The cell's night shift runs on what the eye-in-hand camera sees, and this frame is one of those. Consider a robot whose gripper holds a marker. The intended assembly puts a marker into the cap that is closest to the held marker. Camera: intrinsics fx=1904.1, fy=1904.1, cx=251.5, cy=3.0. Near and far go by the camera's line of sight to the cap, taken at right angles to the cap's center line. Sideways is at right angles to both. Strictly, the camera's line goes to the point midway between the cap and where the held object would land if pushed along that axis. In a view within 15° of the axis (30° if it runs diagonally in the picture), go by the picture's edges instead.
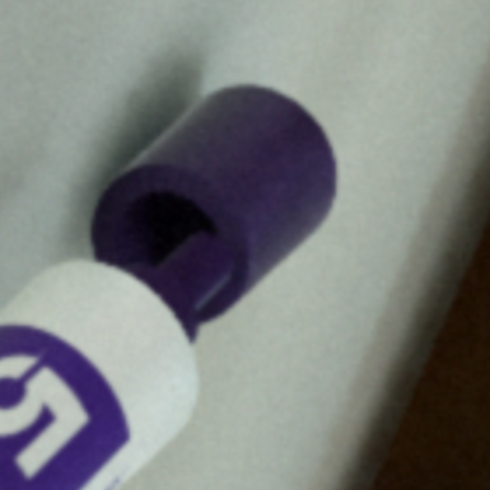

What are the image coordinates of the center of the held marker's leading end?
(219, 247)
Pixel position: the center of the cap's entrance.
(168, 247)
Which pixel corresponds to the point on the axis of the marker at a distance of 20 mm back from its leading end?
(102, 358)
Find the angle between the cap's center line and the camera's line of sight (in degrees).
32
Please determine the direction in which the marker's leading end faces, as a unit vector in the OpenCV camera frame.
[0.46, -0.35, 0.82]
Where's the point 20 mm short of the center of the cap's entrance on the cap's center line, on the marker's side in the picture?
(77, 330)
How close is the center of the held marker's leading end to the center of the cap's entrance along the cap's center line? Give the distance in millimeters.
7.9 mm
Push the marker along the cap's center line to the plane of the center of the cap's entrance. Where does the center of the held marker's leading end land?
(250, 216)
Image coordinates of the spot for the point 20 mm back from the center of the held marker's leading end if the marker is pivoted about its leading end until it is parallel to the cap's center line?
(128, 336)
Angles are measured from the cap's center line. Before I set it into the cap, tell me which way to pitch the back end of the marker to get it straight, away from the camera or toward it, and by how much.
Toward the camera by 10°
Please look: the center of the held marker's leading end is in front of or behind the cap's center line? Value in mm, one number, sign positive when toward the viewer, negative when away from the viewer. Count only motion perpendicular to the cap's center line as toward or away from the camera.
8.9
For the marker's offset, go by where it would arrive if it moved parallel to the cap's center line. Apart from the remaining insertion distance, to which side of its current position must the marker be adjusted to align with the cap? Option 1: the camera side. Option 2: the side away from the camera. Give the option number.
2
